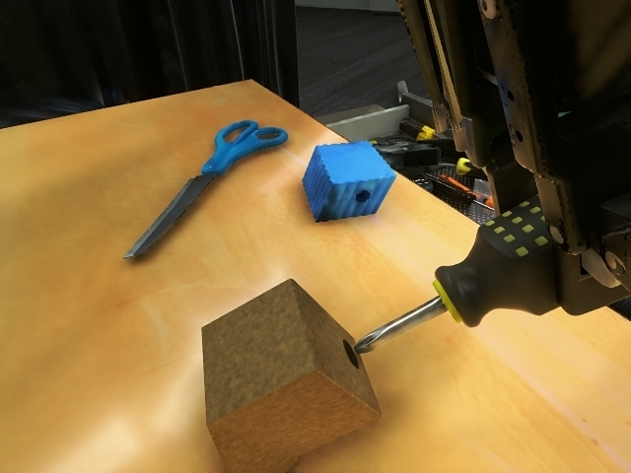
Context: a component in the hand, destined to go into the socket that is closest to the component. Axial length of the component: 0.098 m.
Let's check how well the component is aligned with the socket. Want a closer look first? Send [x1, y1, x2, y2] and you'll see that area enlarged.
[320, 280, 430, 390]
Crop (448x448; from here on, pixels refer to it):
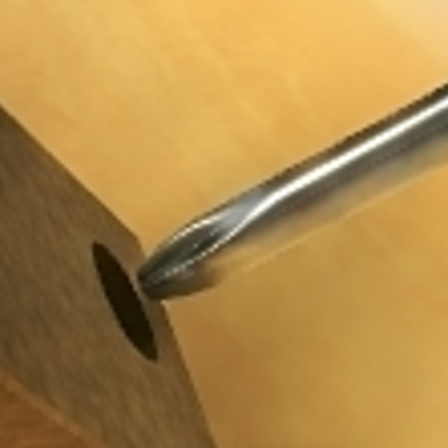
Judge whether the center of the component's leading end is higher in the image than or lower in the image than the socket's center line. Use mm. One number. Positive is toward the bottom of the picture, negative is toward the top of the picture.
0
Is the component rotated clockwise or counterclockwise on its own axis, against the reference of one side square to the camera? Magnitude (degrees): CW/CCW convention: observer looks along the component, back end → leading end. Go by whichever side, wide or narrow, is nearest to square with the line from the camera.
Can't tell exactly from this view: somewhere between 55.0° clockwise and 26.0° clockwise. A closer look or another angle would help.
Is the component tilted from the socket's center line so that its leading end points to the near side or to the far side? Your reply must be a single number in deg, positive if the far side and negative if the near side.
0.4
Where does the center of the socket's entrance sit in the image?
[125, 301]
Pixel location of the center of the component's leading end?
[143, 287]
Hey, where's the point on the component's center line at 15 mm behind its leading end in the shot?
[287, 211]
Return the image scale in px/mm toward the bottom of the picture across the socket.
11.3
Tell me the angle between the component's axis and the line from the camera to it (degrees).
77.3
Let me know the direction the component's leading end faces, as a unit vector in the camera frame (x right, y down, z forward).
[-0.85, 0.51, 0.17]
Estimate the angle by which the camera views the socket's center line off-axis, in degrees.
76.9
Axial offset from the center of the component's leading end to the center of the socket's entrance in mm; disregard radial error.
2 mm
